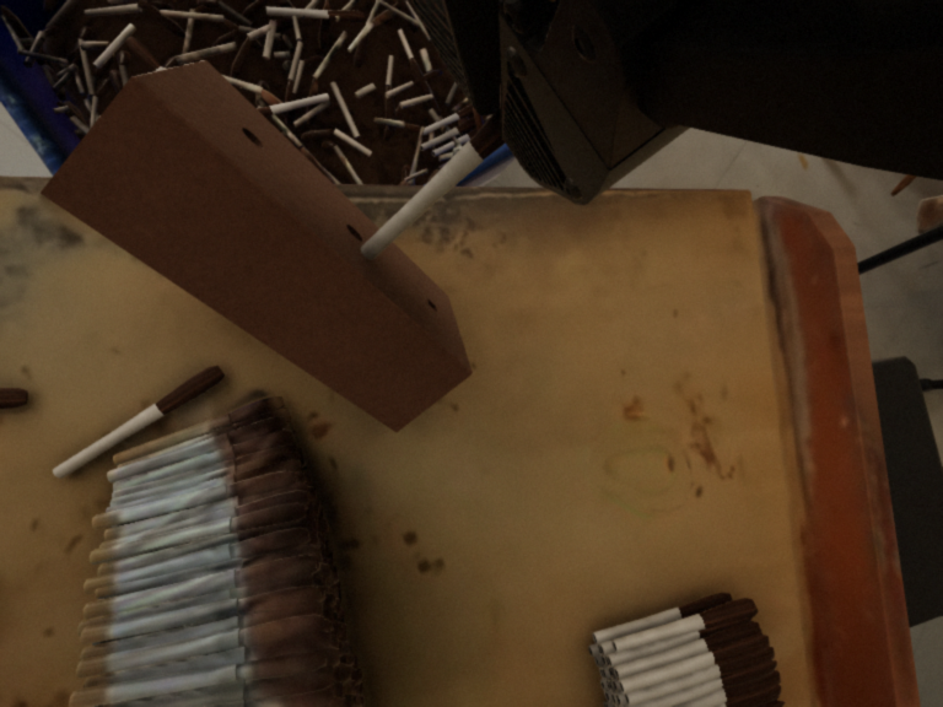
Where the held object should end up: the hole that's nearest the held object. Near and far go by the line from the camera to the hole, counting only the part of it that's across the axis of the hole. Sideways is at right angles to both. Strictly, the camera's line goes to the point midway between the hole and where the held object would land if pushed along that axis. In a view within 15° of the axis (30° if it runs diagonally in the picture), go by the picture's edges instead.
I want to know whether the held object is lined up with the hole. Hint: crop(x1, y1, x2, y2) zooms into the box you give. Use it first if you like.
crop(320, 180, 460, 320)
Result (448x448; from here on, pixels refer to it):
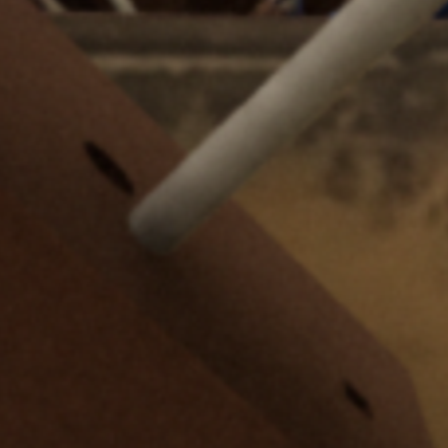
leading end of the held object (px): (148, 235)
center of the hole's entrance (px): (109, 168)
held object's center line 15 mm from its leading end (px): (270, 120)
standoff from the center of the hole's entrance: 1.0 mm
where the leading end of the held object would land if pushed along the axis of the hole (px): (139, 243)
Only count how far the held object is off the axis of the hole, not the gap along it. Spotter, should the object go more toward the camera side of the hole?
No
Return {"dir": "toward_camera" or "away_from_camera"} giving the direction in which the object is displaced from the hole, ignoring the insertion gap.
{"dir": "toward_camera"}
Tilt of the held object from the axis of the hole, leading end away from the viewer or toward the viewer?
away
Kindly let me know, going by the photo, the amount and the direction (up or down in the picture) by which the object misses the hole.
Down, 6.3 mm
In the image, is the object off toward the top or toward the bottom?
Bottom
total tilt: 7°
